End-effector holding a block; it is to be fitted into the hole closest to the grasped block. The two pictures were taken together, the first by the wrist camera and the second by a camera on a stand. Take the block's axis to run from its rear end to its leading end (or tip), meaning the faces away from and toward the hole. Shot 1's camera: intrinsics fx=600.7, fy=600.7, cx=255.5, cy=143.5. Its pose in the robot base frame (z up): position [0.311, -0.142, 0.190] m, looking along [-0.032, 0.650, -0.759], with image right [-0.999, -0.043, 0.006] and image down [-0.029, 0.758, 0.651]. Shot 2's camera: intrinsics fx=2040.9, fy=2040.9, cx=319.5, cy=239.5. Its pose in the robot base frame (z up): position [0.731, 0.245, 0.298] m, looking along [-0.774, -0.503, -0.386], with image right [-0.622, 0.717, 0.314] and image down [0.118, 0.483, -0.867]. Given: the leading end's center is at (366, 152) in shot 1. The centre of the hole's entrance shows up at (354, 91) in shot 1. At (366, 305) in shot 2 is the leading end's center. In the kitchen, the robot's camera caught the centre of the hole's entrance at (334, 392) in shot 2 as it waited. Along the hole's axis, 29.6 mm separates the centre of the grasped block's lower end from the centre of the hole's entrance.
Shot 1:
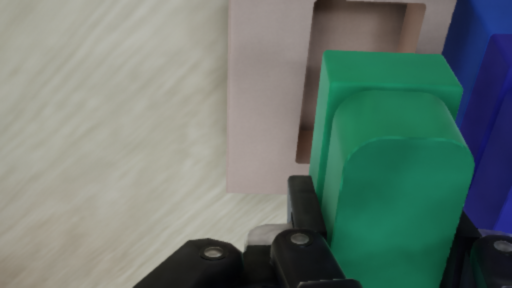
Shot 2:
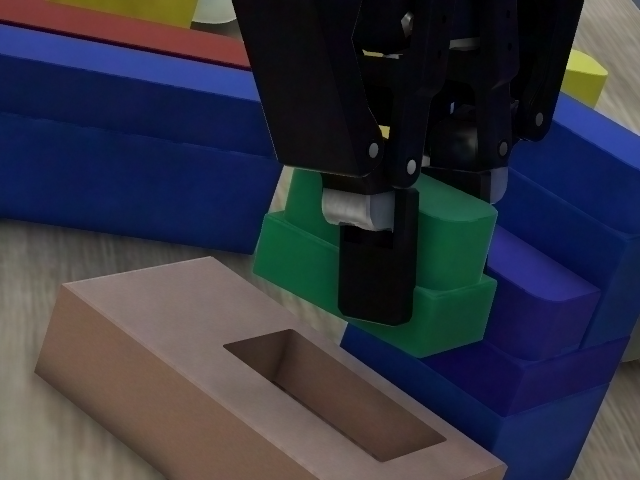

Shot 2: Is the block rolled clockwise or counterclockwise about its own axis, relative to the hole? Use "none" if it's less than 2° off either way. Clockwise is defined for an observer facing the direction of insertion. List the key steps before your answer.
Across its leading end, its midline runs from (284, 264) to (452, 349)
Matched to the hole, that would run from (284, 264) to (452, 349)
So it's rolled about 0°
Answer: none

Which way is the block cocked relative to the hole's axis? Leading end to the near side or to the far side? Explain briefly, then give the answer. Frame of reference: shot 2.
Leading end at (366, 305)
10 mm back along its center line: (373, 273)
If it were straight, that would be at (377, 275)
The difference has a component of 0.7 px to the far side
At about 1.38 px/mm, that's 0.7 / 1.38 = 0.5 mm
Its rear end leans asin(0.5 / 10) = 3° that way, so its leading end points to the near side
Answer: near side

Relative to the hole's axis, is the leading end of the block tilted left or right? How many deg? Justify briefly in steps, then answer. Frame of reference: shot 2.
Leading end at (366, 305)
10 mm back along its center line: (373, 273)
If it were straight, that would be at (377, 275)
The difference has a component of 4.0 px left
At about 3.52 px/mm, that's 4.0 / 3.52 = 1.1 mm
Its rear end leans asin(1.1 / 10) = 6° that way, so its leading end points right
Answer: right, 6°
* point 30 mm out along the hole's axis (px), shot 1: (367, 153)
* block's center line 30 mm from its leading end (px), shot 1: (384, 221)
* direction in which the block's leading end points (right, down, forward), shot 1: [0.00, -0.55, 0.83]
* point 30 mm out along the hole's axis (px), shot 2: (367, 304)
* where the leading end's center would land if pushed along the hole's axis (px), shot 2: (333, 392)
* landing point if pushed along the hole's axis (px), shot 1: (352, 91)

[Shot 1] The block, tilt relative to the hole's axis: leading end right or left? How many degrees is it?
left, 1°

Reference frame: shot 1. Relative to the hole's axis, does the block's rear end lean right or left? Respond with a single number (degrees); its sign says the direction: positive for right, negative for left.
1

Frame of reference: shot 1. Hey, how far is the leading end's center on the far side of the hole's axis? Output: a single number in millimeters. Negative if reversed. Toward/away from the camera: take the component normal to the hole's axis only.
-0.2
